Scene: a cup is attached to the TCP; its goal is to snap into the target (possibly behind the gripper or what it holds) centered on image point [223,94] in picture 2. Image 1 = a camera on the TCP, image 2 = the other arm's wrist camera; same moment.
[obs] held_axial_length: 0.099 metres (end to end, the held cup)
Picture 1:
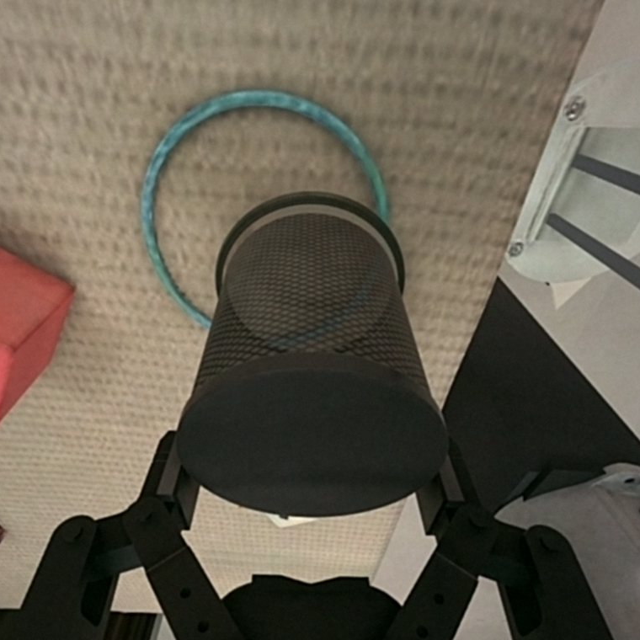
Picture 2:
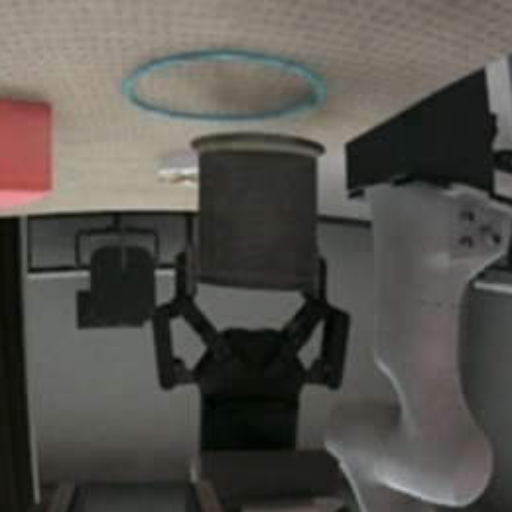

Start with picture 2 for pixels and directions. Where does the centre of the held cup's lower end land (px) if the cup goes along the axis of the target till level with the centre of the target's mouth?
[256, 100]
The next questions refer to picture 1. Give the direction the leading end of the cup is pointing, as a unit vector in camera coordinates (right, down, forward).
[0.03, -0.76, 0.64]
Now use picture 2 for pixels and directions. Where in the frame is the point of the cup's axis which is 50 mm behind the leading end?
[257, 213]
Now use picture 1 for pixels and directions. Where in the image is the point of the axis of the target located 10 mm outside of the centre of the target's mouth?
[263, 254]
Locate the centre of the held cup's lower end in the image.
[309, 288]
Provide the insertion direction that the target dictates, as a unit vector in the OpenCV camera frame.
[0.03, -0.68, 0.73]
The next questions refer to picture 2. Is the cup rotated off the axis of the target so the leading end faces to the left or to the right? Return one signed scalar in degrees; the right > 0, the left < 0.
1
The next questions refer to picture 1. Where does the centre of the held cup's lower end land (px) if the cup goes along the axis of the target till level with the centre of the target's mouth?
[309, 262]
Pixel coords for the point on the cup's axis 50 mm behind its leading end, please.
[308, 358]
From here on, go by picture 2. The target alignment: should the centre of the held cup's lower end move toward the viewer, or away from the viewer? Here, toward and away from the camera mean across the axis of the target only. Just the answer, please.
Toward
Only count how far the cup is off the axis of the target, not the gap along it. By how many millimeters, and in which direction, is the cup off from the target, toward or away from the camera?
12.2 mm away from the camera
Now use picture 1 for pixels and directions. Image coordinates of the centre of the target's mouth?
[265, 247]
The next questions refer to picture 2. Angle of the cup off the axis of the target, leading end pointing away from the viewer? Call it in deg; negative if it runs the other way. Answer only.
-7
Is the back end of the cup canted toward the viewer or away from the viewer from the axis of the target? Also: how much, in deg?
Away, 7°
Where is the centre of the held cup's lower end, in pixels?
[257, 143]
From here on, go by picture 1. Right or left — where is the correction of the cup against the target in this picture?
Left
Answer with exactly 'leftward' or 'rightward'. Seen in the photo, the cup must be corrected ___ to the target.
leftward
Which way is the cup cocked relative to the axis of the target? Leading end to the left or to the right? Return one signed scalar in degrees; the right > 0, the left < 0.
-1
